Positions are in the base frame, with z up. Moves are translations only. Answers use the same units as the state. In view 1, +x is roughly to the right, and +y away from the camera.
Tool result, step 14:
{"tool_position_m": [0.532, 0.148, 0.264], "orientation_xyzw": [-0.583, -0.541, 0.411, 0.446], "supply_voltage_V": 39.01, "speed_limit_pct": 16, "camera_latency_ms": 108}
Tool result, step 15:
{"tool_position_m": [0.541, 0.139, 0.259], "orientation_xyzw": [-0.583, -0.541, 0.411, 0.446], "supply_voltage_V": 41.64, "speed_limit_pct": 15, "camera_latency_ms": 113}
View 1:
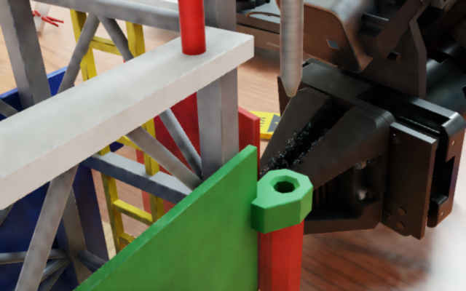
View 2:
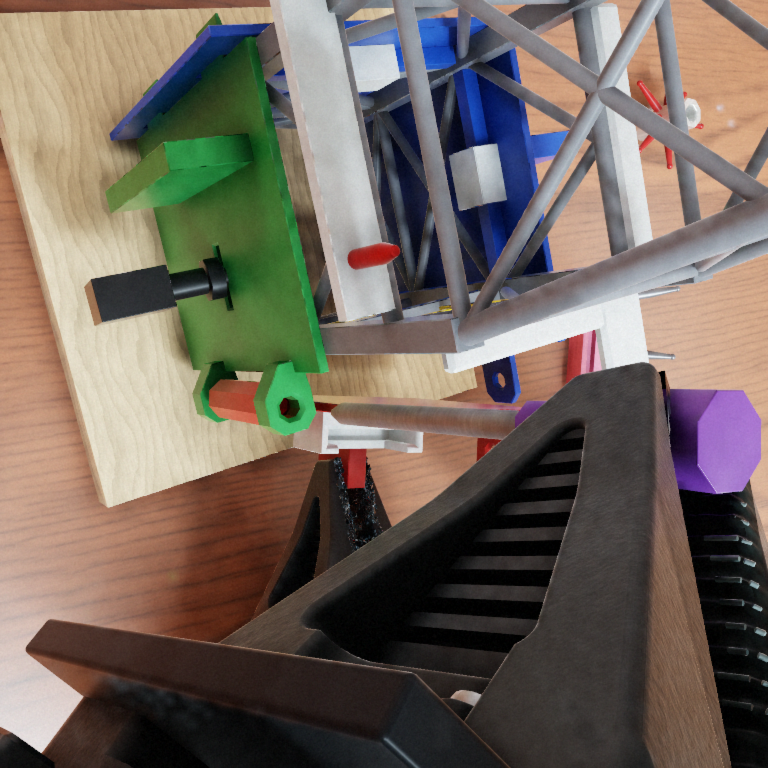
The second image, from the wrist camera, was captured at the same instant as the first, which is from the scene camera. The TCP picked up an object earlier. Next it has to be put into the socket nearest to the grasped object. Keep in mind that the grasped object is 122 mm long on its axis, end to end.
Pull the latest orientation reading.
[-0.583, -0.541, 0.411, 0.446]
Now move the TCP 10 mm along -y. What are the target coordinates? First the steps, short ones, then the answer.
Now at [0.541, 0.139, 0.259]
Move by [0.000, -0.010, 0.000]
x: 0.541 + 0.000 = 0.541
y: 0.139 - 0.010 = 0.129
z: 0.259 + 0.000 = 0.259
Final answer: [0.541, 0.129, 0.259]
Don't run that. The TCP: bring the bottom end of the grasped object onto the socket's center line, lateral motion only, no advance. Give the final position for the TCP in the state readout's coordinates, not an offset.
[0.540, 0.140, 0.259]
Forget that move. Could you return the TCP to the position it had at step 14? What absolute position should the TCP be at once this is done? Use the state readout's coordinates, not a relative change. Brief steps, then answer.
Now at [0.541, 0.139, 0.259]
Move by [-0.009, 0.009, 0.005]
x: 0.541 - 0.009 = 0.532
y: 0.139 + 0.009 = 0.148
z: 0.259 + 0.005 = 0.264
Final answer: [0.532, 0.148, 0.264]
